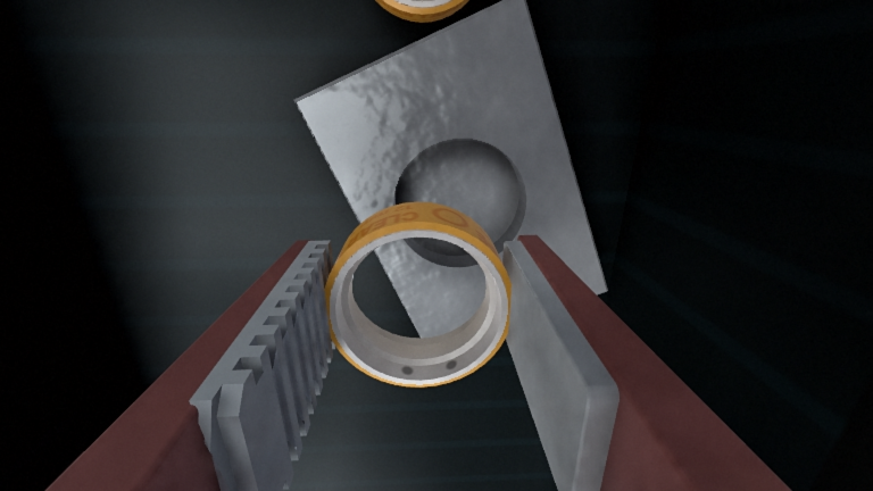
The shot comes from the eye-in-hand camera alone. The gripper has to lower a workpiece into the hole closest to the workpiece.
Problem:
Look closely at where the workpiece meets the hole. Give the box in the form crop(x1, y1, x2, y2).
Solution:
crop(280, 40, 600, 360)
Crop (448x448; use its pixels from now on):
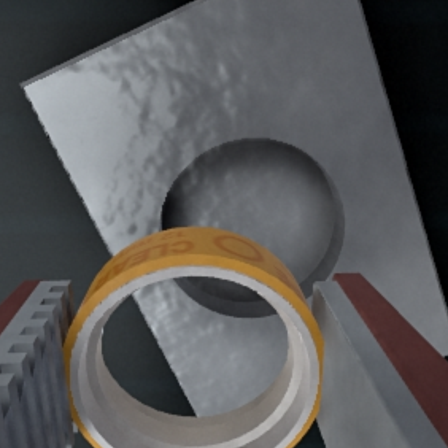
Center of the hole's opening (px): (252, 234)
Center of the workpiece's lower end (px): (195, 335)
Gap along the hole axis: 26 mm
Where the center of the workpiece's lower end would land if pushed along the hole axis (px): (195, 273)
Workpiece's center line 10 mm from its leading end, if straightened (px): (196, 369)
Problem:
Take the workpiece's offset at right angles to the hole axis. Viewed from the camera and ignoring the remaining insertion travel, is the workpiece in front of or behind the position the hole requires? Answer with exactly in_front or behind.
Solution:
behind
